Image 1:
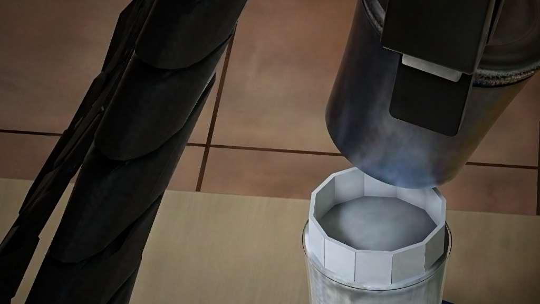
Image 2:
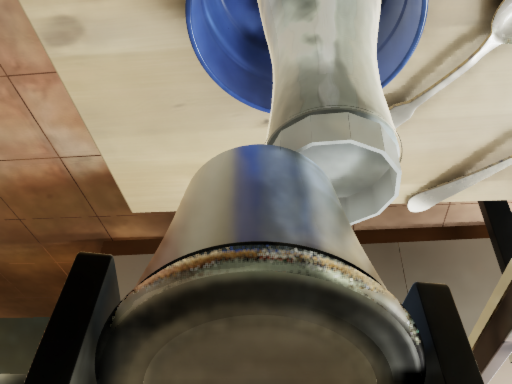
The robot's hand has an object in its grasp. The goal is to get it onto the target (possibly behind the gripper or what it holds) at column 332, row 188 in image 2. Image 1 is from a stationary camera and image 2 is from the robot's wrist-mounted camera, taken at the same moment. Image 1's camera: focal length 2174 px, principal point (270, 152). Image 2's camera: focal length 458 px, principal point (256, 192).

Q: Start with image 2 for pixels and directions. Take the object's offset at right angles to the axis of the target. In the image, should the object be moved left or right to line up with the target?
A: Right
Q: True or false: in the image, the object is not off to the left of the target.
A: False
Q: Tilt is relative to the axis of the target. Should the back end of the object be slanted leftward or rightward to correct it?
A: It should be slanted leftward.
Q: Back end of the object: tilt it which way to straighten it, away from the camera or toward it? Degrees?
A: Away from the camera, 19°
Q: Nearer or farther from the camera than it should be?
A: nearer
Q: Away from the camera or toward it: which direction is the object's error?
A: Toward the camera.
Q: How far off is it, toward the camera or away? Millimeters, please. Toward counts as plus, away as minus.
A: +3 mm
